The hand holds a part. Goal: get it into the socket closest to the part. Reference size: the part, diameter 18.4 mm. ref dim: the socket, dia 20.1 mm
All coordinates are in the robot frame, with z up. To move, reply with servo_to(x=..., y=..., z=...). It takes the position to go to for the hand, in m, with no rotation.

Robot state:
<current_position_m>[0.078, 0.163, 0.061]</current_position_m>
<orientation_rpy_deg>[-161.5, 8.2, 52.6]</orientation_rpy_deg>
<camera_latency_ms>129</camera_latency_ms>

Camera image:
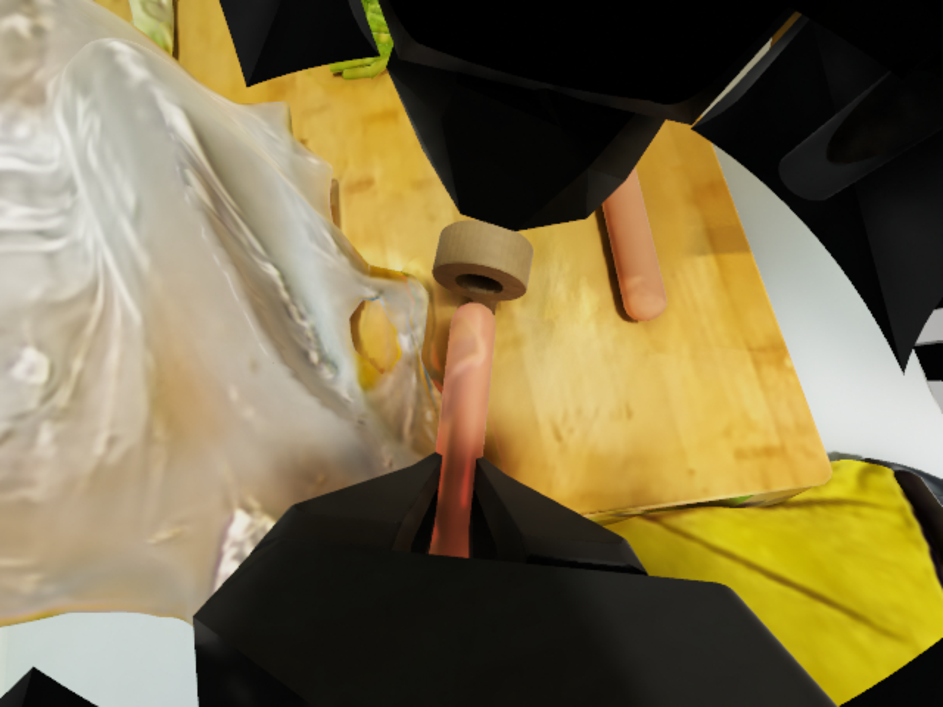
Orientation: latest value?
[-161.5, 8.2, 52.6]
